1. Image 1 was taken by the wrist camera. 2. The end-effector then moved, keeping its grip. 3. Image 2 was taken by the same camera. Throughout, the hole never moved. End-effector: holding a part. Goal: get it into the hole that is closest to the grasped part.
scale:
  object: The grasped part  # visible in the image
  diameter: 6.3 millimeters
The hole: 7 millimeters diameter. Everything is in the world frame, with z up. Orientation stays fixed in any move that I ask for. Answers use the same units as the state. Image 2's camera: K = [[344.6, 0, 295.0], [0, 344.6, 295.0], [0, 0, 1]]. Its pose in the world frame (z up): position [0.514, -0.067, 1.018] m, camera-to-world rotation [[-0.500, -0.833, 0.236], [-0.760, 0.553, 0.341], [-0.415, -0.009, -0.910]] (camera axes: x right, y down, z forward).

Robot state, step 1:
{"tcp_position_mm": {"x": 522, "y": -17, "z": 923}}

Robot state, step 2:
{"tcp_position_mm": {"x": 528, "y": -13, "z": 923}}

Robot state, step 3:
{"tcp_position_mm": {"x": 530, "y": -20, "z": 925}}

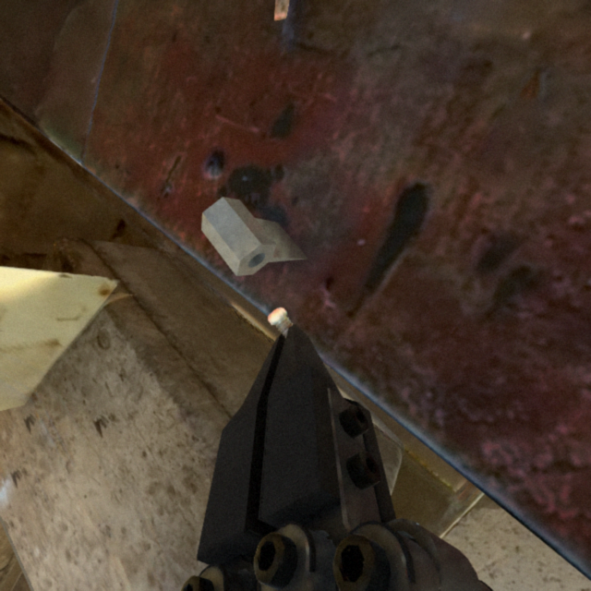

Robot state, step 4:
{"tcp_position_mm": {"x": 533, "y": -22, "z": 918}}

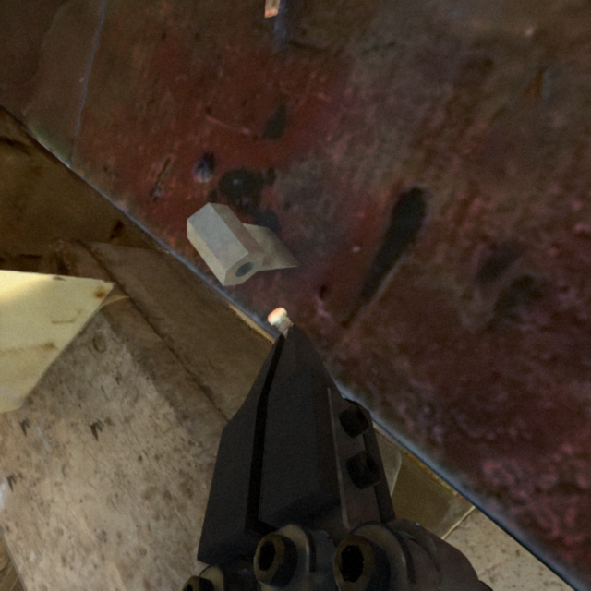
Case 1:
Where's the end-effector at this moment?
{"x": 533, "y": -22, "z": 918}
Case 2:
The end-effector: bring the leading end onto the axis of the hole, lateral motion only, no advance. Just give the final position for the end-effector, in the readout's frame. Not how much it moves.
{"x": 533, "y": -24, "z": 920}
